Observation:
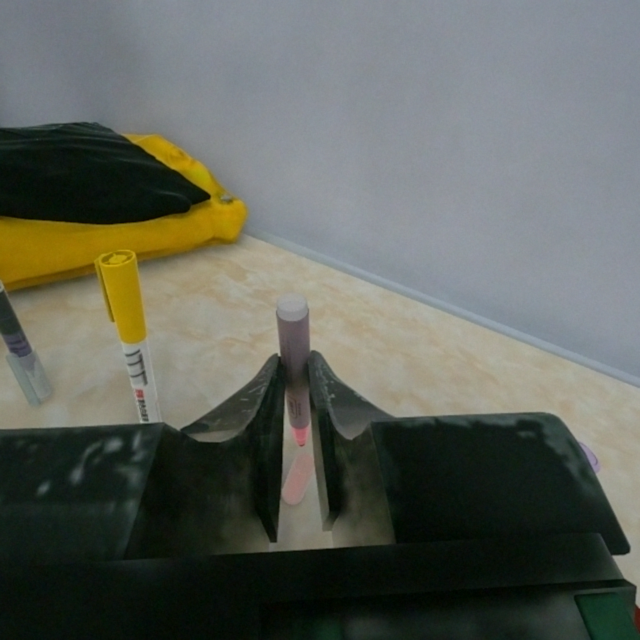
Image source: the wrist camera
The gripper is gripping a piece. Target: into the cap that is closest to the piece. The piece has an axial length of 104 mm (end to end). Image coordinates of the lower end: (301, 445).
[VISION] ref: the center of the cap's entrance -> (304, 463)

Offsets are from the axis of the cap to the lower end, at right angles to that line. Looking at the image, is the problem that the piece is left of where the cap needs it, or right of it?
It's left of it.

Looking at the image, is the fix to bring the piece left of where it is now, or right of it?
The fix is to bring it right.

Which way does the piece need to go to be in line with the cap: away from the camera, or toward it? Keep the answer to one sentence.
It needs to go toward the camera.

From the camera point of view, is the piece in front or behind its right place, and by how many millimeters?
Behind, 8.3 mm

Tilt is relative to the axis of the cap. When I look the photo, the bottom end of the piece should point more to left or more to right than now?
left

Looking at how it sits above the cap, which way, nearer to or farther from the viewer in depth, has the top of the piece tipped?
Toward the viewer

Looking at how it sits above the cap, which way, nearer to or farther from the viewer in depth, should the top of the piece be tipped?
Away from the viewer

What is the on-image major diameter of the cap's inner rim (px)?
20 px

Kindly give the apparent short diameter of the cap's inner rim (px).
19 px

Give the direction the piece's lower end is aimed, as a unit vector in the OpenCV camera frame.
[0.00, 0.74, 0.67]

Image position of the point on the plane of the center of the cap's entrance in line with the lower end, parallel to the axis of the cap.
(300, 446)

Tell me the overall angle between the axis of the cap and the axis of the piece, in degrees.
12°

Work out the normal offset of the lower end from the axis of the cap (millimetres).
9.9 mm
